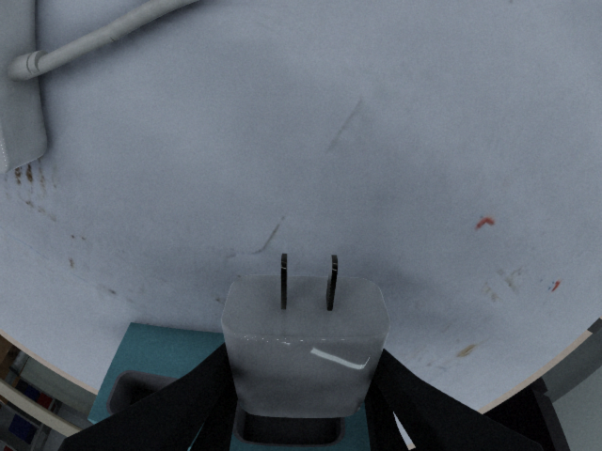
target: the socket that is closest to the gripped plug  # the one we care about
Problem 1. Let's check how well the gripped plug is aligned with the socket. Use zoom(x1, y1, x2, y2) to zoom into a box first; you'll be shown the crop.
zoom(100, 111, 440, 451)
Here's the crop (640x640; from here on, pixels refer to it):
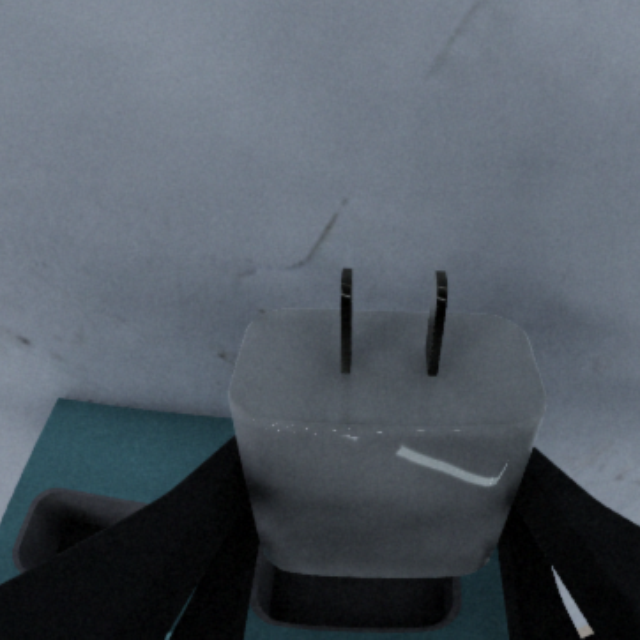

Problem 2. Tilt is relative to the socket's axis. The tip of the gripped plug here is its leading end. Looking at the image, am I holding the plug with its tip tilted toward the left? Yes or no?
Yes

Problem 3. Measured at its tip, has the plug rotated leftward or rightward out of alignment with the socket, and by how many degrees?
Leftward, 2°

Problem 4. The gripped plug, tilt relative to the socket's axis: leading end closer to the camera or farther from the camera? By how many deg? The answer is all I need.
4° closer

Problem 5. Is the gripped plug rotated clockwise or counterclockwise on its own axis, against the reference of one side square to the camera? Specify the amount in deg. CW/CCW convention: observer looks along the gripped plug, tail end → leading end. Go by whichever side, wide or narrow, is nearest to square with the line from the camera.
3° counterclockwise

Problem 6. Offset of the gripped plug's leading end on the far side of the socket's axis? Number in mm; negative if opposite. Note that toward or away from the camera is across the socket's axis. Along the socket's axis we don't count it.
0
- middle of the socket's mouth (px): [355, 575]
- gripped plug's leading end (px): [377, 525]
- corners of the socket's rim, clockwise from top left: [267, 521], [449, 526], [455, 627], [253, 620]
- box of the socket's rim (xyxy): [253, 521, 455, 627]
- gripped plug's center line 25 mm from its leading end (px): [382, 456]
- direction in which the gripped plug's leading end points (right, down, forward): [-0.04, 0.88, 0.46]
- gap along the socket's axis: 31 mm
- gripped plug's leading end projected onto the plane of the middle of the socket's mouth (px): [377, 575]
